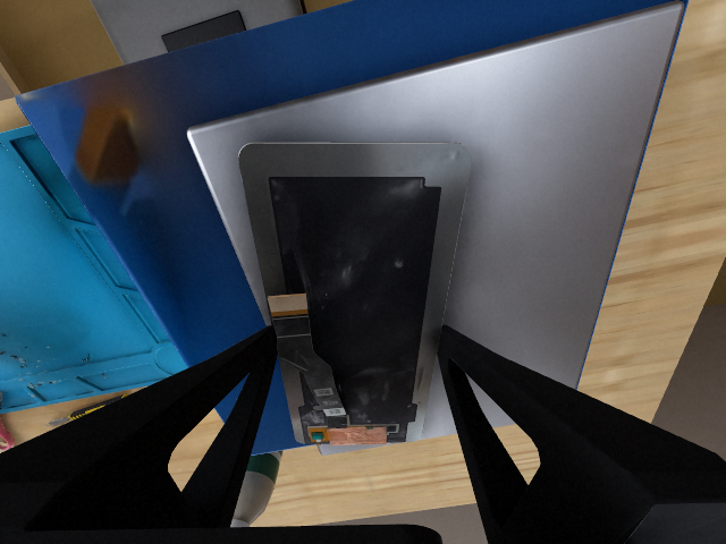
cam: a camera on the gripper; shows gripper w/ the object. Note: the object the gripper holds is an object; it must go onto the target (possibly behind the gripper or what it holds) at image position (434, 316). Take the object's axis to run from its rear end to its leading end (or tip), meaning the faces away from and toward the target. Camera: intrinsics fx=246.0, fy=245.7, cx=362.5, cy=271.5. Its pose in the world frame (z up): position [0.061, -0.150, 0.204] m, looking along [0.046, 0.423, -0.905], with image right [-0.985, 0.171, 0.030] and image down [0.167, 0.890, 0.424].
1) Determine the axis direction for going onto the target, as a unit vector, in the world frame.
[0.00, 0.00, -1.00]
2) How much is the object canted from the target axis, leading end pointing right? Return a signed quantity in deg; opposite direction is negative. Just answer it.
1
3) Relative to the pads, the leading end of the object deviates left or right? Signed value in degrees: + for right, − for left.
0
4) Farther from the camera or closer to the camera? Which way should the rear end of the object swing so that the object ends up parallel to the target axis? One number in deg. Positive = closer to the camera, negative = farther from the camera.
1
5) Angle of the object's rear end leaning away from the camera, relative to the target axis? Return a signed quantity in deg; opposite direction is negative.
1
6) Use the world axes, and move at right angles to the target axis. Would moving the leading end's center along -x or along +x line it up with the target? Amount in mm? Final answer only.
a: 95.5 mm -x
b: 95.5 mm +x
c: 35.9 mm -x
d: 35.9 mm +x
c
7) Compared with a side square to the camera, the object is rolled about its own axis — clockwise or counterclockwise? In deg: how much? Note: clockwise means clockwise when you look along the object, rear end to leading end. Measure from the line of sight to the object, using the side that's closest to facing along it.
0 degrees
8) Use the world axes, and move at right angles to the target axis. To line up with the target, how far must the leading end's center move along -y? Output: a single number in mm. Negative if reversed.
2.7
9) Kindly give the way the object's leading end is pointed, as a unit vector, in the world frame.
[-0.01, -0.02, -1.00]
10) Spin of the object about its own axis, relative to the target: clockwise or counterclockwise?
Clockwise
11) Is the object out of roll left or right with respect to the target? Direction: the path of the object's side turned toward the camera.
Right
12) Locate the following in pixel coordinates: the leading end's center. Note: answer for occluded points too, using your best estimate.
(358,338)
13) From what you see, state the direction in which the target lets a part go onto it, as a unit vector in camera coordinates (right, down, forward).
[-0.03, -0.42, 0.91]
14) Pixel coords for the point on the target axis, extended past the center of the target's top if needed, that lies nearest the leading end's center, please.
(436,321)
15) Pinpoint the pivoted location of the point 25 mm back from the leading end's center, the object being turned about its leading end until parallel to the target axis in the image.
(358,383)
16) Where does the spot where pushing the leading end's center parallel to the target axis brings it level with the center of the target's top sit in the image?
(358,333)
